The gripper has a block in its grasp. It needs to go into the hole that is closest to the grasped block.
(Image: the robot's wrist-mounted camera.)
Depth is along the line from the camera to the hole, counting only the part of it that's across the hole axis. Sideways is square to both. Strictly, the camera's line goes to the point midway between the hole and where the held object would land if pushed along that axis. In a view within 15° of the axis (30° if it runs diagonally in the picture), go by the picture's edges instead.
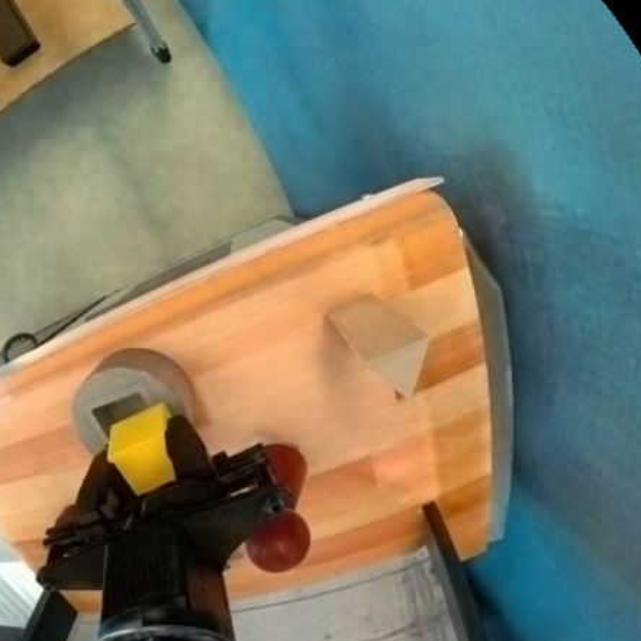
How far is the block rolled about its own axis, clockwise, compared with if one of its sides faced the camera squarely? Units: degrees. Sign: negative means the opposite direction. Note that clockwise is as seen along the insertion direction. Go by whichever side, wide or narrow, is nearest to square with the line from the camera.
-26
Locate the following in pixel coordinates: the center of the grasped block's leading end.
(150, 435)
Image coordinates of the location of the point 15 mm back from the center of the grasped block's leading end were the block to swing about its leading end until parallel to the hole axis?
(143, 452)
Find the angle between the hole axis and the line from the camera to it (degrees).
35°
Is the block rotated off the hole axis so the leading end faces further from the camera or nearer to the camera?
further
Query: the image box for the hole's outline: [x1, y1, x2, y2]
[90, 391, 166, 454]
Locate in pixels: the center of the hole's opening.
(127, 424)
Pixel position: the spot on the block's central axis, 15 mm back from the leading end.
(150, 452)
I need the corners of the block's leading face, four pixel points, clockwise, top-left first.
(110, 425), (163, 400), (188, 445), (138, 466)
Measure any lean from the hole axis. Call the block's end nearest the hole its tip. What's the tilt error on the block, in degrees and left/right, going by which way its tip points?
12° left
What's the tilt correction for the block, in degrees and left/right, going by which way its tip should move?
12° right
